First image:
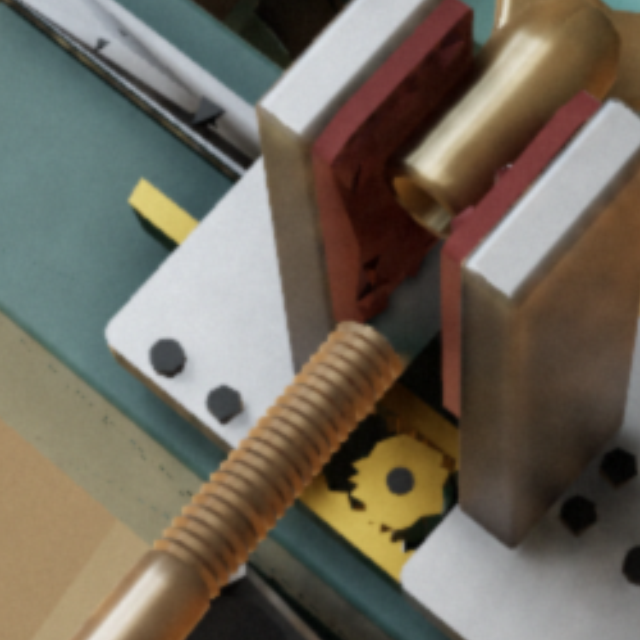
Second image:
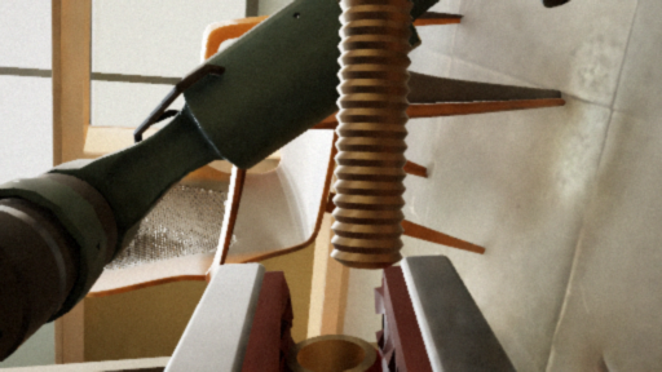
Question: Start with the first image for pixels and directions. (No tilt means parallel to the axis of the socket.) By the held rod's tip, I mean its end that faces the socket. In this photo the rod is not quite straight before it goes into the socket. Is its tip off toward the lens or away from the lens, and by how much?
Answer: Away from the lens, 12°

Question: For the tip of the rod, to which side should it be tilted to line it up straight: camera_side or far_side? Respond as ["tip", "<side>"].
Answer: ["tip", "camera_side"]

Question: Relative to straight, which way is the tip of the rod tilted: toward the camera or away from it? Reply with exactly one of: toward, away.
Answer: away

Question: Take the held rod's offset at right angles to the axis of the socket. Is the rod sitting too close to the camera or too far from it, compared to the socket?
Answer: Too far

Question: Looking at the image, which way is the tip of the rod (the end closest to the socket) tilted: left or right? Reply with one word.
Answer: left

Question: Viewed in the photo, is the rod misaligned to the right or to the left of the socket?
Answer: Right

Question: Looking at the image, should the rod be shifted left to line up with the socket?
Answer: Yes
